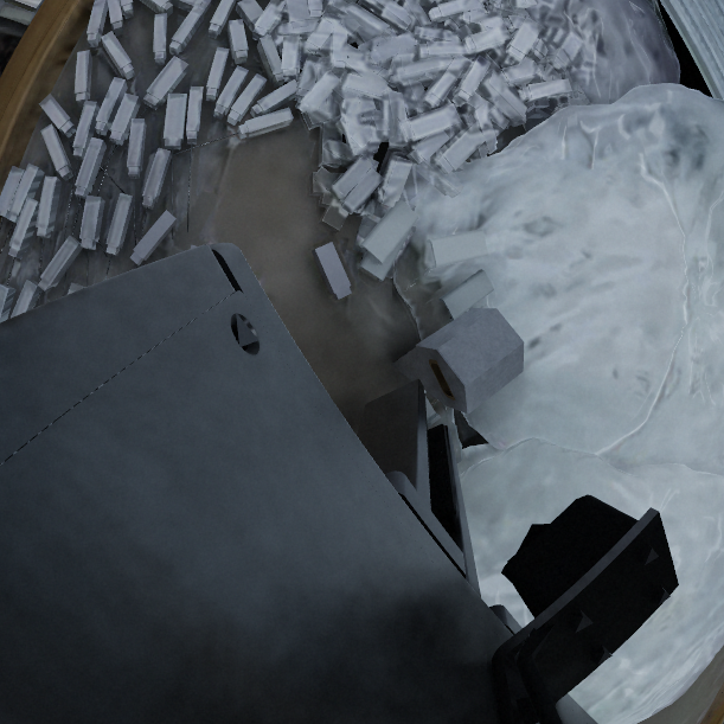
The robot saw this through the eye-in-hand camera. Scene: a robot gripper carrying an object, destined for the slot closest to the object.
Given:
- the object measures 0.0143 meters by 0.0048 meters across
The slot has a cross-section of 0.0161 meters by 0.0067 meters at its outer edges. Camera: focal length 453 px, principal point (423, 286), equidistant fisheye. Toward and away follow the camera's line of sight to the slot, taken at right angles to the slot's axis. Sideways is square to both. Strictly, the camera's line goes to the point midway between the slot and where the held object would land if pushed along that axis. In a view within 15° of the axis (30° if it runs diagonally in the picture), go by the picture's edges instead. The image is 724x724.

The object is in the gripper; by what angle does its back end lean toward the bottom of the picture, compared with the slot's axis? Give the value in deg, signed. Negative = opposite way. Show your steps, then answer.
Leading end at (430, 402)
10 mm back along its center line: (410, 417)
If it were straight, that would be at (410, 416)
The difference has a component of 0.8 px toward the bottom of the picture
At about 2.57 px/mm, that's 0.8 / 2.57 = 0.3 mm
Its back end leans asin(0.3 / 10) = 2° that way, so its leading end points toward the top of the picture
Answer: 2
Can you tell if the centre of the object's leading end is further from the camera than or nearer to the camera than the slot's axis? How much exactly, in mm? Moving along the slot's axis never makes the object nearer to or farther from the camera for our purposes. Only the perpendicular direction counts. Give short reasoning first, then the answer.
Leading end at (430, 402), slot at (441, 379)
Gap along the axis ≈ 11.3 mm
Pushed straight in, it lands at (451, 387)
Its miss has a component of 4.4 px nearer to the camera
Scale that way ≈ 0.89 px/mm
Offset = 4.4 / 0.89 = 4.9 mm
Answer: Nearer, 4.9 mm
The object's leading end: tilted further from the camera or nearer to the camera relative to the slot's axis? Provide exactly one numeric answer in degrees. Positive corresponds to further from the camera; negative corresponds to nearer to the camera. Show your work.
If it were straight, the object would be seen about 72° from end-on
It's seen about 76° from end-on
Its back end leans 76 - 72 = 4° further from the camera, so its leading end points nearer to the camera
Answer: -4
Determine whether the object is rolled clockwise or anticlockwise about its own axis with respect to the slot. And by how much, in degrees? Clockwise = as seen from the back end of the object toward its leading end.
Anticlockwise, 1 degree
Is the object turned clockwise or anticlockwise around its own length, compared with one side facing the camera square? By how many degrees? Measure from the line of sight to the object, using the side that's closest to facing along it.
Clockwise, 26 degrees
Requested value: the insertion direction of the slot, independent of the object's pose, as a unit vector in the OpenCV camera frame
[0.78, -0.45, 0.43]
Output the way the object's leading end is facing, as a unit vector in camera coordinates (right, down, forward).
[0.78, -0.51, 0.37]
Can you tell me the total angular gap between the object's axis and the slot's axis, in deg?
5 degrees
